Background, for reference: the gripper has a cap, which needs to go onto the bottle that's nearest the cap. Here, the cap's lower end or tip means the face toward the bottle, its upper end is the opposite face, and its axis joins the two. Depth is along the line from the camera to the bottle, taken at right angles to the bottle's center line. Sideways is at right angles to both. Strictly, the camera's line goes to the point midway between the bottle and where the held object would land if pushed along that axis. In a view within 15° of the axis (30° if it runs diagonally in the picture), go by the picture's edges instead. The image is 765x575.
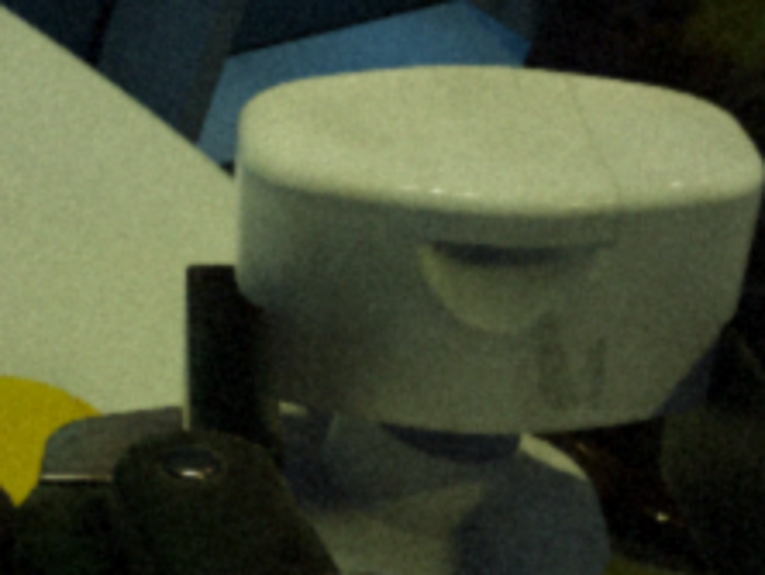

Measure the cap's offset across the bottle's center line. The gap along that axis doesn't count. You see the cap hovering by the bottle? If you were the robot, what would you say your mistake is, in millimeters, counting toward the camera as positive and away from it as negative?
+3.1 mm

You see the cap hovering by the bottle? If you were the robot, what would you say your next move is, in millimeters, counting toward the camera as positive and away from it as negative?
-3.1 mm

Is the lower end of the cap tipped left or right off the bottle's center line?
Right

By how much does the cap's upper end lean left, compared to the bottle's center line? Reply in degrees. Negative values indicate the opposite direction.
16
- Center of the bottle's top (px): (439, 400)
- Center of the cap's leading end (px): (471, 347)
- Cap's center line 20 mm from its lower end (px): (494, 159)
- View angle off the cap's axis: 59°
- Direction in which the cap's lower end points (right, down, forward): [-0.03, 0.85, 0.52]
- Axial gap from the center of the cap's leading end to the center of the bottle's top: 9.3 mm
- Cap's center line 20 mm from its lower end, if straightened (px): (553, 178)
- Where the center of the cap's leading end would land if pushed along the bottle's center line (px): (436, 418)
